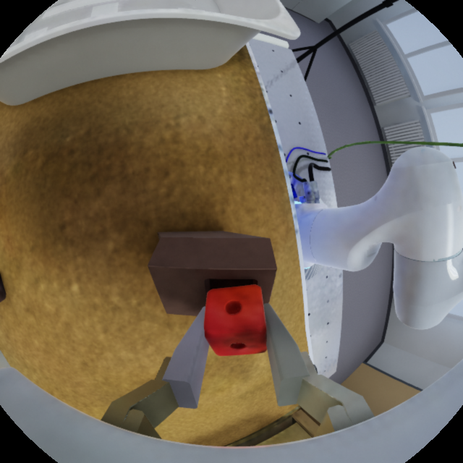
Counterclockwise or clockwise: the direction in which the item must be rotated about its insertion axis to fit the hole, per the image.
clockwise
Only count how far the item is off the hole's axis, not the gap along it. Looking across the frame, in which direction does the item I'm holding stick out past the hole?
To the right.
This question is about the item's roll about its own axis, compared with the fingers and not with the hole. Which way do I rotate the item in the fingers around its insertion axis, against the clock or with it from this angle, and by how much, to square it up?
With the clock, 6°
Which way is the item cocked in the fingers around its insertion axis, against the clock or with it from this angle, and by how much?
Against the clock, 6°
